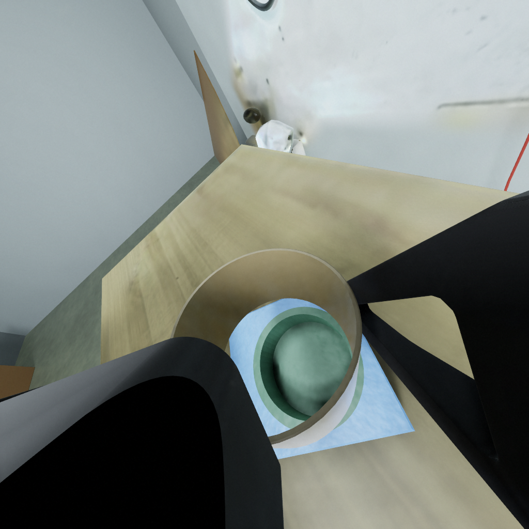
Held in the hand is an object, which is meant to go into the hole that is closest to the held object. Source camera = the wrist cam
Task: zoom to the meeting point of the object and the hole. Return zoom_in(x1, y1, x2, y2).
zoom_in(180, 250, 410, 480)
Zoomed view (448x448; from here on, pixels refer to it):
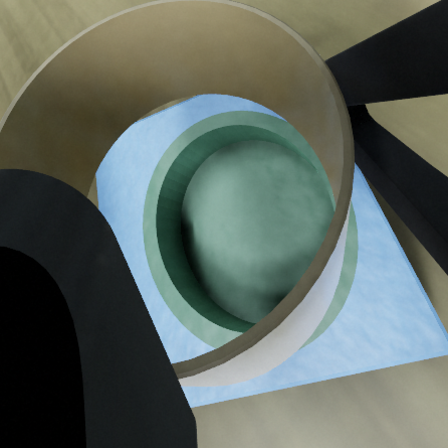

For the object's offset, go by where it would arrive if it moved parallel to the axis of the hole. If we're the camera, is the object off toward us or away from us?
toward us

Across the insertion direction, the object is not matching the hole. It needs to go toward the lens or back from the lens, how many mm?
Back from the lens, 7.6 mm.

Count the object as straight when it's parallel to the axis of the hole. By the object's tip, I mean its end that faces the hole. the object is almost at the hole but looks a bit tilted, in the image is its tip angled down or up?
its tip is angled down.

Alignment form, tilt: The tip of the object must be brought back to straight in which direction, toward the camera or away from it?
The tip must be brought back 4° toward the camera.
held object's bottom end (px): (198, 202)
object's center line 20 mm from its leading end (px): (180, 176)
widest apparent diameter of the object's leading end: 295 px
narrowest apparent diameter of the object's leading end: 265 px
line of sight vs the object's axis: 23°
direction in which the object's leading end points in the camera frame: [0.30, 0.67, 0.68]
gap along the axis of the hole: 62.6 mm
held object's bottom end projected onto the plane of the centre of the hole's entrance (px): (253, 222)
